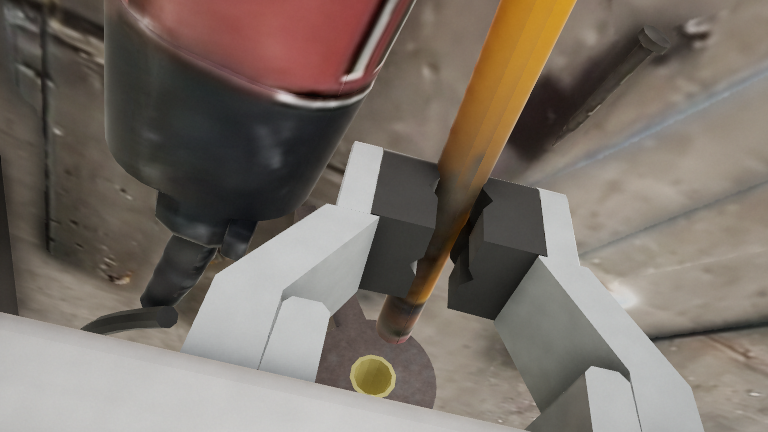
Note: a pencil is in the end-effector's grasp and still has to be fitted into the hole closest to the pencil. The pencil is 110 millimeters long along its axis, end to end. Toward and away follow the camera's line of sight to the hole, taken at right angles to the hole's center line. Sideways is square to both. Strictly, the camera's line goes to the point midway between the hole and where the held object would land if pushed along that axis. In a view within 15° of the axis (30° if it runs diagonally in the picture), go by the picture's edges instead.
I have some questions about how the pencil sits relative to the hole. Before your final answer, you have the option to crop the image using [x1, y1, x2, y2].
[270, 192, 510, 432]
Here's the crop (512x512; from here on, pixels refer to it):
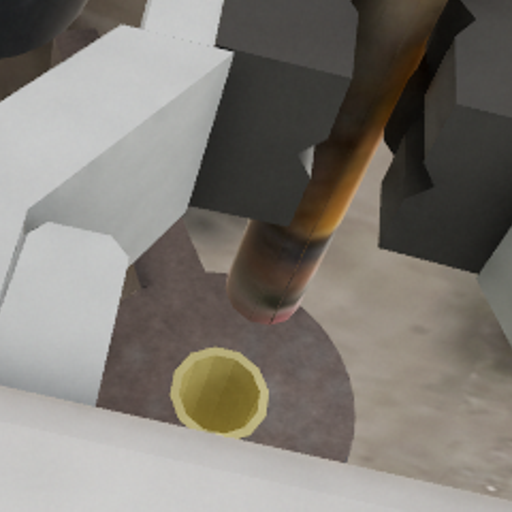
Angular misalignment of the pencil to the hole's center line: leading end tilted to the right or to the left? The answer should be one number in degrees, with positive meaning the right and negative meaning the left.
-1
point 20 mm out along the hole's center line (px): (250, 320)
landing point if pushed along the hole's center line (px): (207, 422)
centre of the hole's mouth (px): (219, 393)
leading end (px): (259, 298)
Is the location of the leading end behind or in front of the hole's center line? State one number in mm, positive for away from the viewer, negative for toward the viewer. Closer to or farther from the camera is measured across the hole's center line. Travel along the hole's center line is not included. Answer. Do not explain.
-4.4
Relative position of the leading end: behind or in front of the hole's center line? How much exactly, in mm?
4.4 mm in front
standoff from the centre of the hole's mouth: 32.1 mm
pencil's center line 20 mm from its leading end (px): (304, 195)
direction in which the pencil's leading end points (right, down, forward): [-0.21, 0.65, 0.73]
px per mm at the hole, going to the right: 7.6
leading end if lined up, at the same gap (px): (272, 267)
